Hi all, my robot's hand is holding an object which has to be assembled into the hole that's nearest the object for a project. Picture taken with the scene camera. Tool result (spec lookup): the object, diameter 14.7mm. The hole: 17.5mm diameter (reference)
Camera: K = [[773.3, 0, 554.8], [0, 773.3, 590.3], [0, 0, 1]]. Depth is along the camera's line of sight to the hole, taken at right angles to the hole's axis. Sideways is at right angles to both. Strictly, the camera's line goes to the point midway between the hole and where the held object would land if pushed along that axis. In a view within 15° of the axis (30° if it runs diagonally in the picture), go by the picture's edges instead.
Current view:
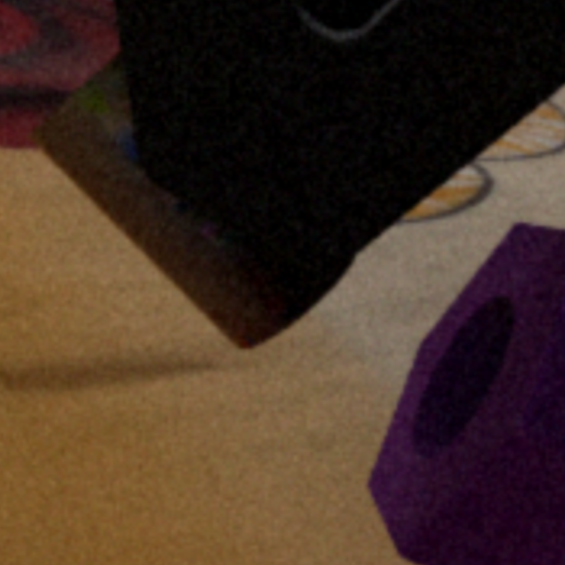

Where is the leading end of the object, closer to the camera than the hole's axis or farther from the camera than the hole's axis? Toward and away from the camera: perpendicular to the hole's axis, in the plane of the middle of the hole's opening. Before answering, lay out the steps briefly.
Leading end at (296, 292), hole at (459, 377)
Gap along the axis ≈ 16.0 mm
Pushed straight in, it lands at (445, 381)
Its miss has a component of 10.9 px farther from the camera
Scale that way ≈ 3.19 px/mm
Offset = 10.9 / 3.19 = 3.4 mm
Answer: farther

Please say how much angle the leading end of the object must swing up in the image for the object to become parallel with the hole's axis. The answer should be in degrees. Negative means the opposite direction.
19

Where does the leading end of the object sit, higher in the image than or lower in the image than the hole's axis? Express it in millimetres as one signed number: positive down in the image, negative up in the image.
1.1

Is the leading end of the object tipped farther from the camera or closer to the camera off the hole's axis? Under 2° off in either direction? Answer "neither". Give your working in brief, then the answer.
If it were straight, the object would be seen about 84° from end-on
It's seen about 77° from end-on
Its tail end leans 84 - 77 = 7° closer to the camera, so its leading end points farther from the camera
Answer: farther
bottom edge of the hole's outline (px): (416, 456)
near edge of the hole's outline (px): (487, 393)
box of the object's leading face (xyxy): [235, 238, 360, 349]
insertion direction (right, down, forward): [0.77, 0.36, 0.52]
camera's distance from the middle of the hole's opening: 7.9 cm
